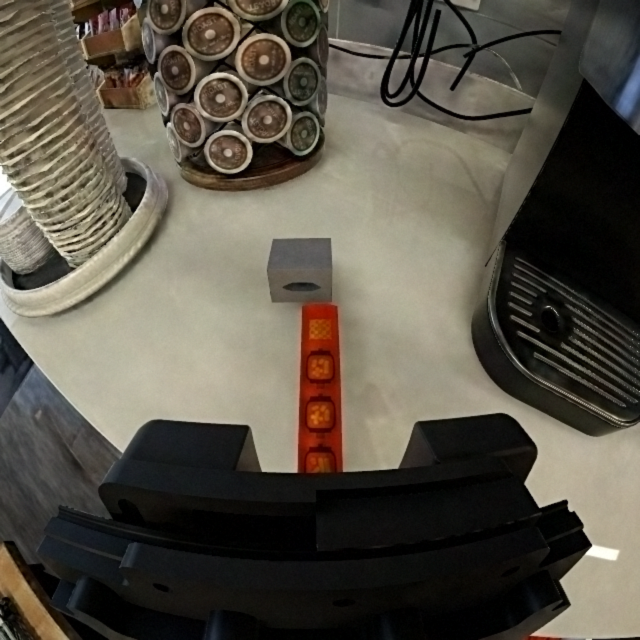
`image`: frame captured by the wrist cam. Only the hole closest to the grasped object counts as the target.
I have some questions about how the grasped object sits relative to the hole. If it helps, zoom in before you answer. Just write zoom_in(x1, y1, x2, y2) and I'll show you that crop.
zoom_in(210, 240, 390, 420)
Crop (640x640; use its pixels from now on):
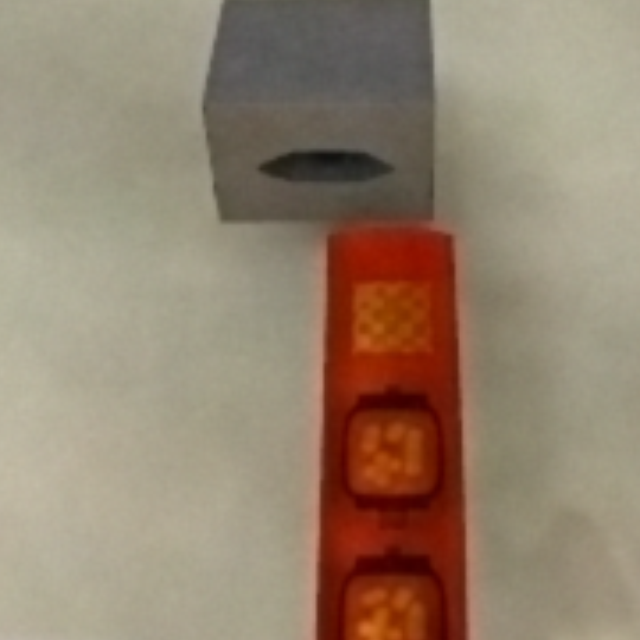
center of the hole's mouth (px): (326, 167)
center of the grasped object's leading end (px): (390, 233)
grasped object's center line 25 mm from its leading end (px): (391, 356)
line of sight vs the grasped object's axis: 55 degrees
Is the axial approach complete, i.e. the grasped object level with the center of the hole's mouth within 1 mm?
no
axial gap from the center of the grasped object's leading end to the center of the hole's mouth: 7.3 mm
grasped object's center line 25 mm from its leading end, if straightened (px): (390, 340)
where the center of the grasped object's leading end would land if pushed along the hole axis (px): (390, 204)
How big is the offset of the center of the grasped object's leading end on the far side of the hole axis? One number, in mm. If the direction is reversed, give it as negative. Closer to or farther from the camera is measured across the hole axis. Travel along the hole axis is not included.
8.6
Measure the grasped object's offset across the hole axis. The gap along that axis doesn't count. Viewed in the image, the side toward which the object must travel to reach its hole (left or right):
Left
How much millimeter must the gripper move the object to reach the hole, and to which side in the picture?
11.6 mm to the left
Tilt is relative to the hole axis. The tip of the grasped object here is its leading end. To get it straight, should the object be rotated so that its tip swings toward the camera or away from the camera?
Away from the camera
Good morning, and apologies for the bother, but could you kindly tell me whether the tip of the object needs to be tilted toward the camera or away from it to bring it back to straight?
Away
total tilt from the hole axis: 10 degrees
